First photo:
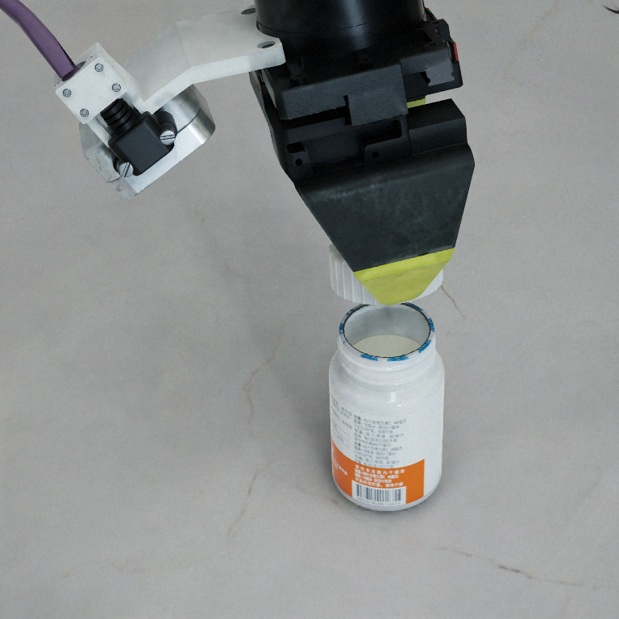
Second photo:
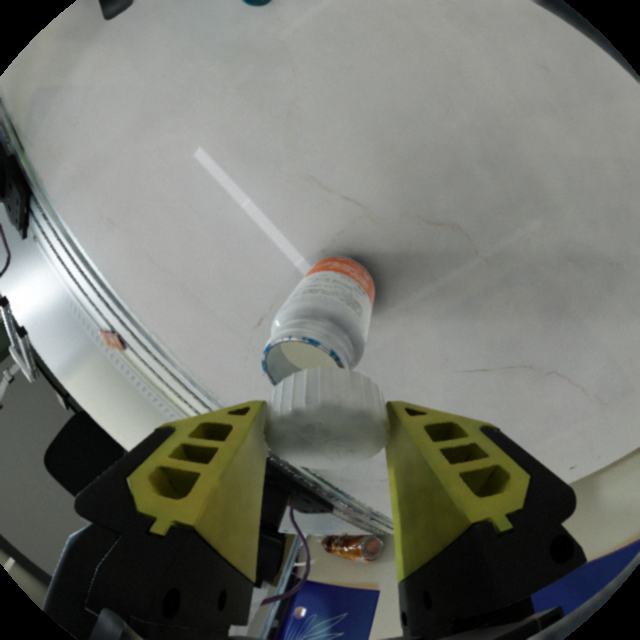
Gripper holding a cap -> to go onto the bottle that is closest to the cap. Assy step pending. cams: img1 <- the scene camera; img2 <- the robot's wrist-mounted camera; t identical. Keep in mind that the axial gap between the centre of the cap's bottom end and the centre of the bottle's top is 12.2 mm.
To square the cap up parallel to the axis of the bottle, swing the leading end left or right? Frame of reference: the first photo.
left
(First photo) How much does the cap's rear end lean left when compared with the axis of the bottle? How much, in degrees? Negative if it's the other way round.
3
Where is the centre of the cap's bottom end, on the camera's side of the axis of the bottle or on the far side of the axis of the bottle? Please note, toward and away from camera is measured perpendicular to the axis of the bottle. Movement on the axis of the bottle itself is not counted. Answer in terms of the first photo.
far side
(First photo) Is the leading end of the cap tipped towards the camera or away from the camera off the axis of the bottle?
towards
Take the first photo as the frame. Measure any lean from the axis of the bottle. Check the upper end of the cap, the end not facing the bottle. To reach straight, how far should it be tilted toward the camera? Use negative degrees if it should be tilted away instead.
14°
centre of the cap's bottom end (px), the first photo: (386, 281)
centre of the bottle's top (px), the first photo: (386, 328)
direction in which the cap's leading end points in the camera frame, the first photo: [0.08, 0.90, 0.43]
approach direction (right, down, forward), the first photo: [0.03, 0.76, 0.65]
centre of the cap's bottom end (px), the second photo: (326, 408)
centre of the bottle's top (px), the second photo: (302, 373)
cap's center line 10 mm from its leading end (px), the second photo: (326, 430)
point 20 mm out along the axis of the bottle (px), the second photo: (285, 412)
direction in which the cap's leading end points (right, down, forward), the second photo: [0.00, -0.55, 0.84]
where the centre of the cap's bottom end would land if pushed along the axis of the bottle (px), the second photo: (333, 384)
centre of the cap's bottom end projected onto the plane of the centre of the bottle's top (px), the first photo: (386, 306)
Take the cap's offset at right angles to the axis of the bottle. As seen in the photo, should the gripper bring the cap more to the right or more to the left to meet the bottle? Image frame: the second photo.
It should bring it more to the left.
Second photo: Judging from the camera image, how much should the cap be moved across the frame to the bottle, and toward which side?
13 mm toward the left
